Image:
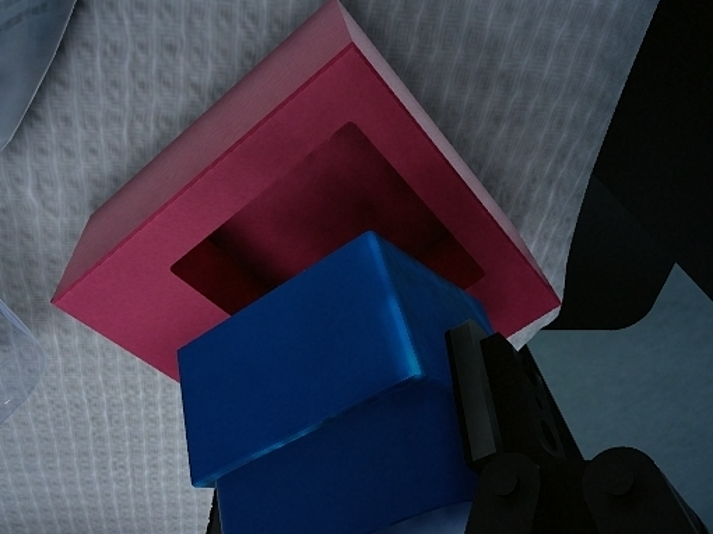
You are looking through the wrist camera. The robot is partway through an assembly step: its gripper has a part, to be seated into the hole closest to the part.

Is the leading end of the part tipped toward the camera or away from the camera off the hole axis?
Toward

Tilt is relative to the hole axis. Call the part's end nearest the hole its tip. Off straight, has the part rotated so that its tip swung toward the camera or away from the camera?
Toward the camera

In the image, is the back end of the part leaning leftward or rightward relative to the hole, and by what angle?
Rightward, 6°

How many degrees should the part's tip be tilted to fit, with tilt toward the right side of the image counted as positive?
6°

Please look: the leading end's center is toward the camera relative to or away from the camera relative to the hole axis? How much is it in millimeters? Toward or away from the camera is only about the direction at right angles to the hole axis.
Away, 7.4 mm
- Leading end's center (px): (340, 326)
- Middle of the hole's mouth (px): (334, 272)
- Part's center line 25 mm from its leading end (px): (363, 409)
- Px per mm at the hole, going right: 3.4
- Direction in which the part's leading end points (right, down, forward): [-0.25, -0.82, 0.51]
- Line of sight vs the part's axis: 65°
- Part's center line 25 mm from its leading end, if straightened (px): (349, 392)
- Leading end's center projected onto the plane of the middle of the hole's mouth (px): (335, 291)
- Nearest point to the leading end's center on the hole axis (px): (339, 306)
